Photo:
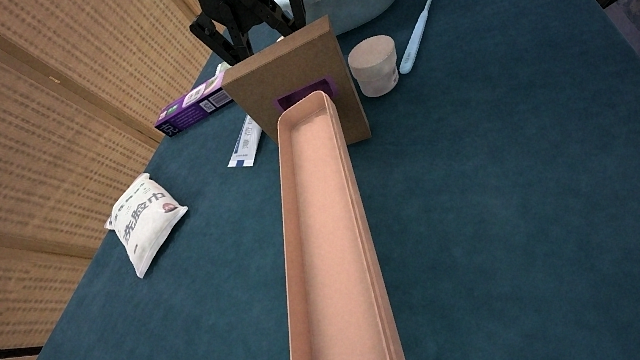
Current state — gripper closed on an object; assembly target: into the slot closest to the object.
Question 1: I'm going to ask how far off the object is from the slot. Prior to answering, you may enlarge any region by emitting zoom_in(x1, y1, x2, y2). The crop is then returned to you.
zoom_in(130, 30, 460, 360)
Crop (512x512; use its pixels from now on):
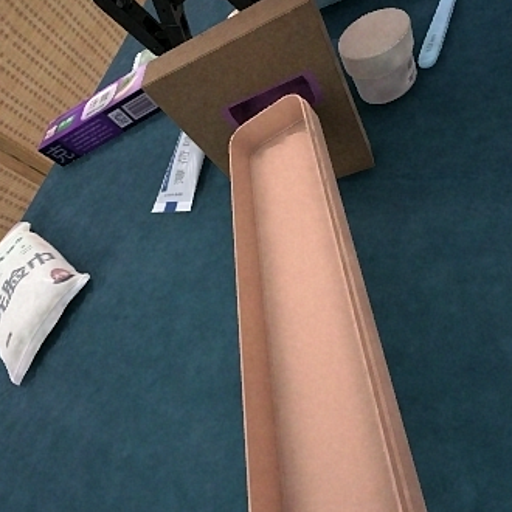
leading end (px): [271, 120]
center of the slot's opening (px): [271, 105]
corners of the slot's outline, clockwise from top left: [226, 109], [304, 74], [317, 101], [244, 132]
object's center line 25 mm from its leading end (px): [276, 152]
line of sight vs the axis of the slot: 38.1°
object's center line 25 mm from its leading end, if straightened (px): [272, 153]
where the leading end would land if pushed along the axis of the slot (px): [271, 99]
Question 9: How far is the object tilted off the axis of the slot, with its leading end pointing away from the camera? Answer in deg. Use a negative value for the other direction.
1.7
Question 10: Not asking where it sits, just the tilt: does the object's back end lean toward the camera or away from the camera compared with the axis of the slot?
toward
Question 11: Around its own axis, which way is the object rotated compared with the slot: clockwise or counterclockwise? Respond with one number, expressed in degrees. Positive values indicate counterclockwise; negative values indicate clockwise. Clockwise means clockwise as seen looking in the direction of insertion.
8.2
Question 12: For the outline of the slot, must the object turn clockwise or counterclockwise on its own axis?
clockwise
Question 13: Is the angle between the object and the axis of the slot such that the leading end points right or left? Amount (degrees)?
left, 5.3°
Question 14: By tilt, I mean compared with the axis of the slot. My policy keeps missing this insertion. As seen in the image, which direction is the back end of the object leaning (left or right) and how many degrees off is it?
Right, 5.3 degrees
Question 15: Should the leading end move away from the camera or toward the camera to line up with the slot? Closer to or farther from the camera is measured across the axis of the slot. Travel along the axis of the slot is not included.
away
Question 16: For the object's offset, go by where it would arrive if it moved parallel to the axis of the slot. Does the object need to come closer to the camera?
No.
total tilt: 5.5°
